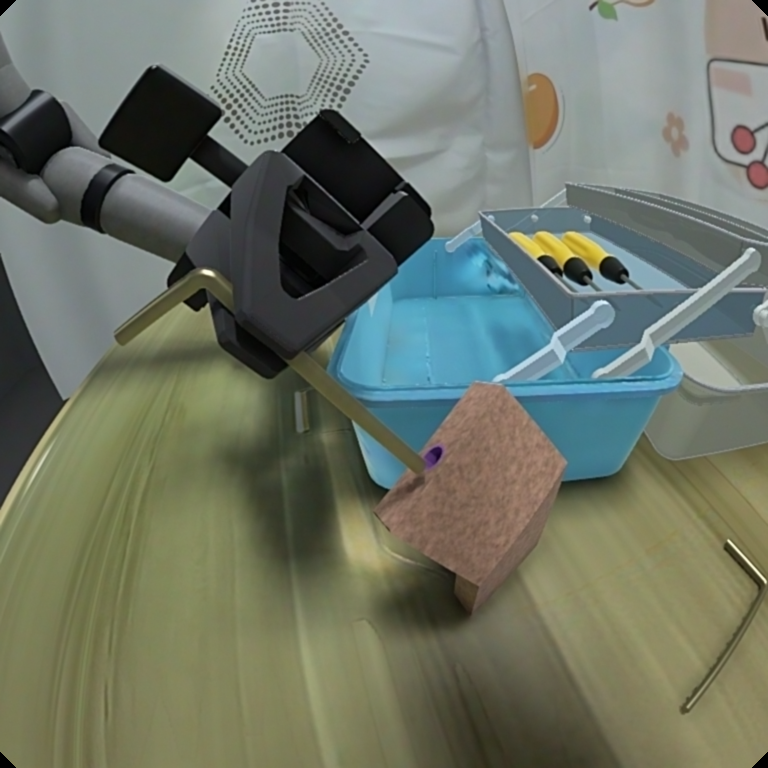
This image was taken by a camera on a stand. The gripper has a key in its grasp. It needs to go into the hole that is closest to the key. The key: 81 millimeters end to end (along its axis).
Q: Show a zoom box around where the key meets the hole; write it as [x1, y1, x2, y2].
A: [310, 370, 470, 530]
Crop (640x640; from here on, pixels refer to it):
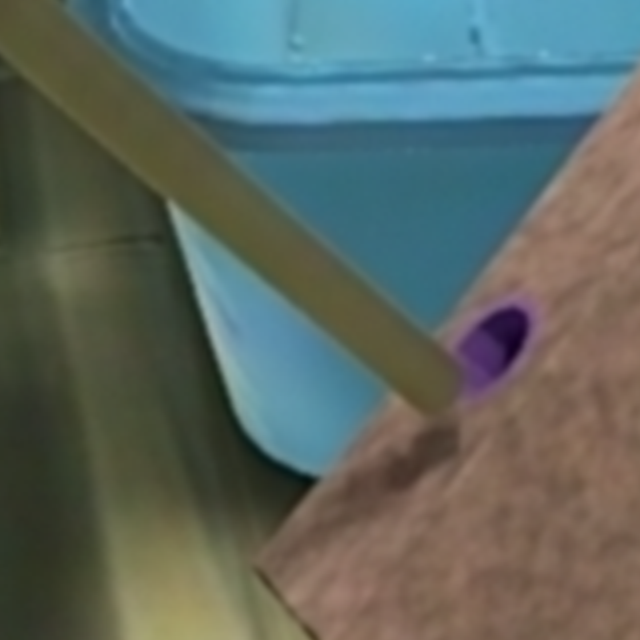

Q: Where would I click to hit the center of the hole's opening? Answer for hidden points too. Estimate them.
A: (489, 348)

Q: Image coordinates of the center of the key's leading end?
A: (442, 389)

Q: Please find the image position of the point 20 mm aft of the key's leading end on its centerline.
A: (226, 206)

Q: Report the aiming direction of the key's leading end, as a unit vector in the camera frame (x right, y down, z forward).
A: [0.69, 0.64, 0.33]

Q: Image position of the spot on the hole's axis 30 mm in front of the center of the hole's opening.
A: (175, 75)

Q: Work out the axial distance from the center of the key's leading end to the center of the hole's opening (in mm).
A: 3.6

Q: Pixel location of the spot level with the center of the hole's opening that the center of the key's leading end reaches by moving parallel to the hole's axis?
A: (478, 418)

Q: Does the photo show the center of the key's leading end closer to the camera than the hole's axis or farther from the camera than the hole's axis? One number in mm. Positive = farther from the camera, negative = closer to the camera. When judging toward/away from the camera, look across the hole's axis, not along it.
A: -4.7

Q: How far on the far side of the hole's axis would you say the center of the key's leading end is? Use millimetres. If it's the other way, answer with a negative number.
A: -4.7

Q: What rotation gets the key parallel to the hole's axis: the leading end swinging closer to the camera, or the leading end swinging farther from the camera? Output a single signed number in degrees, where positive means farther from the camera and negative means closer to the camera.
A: -0.8
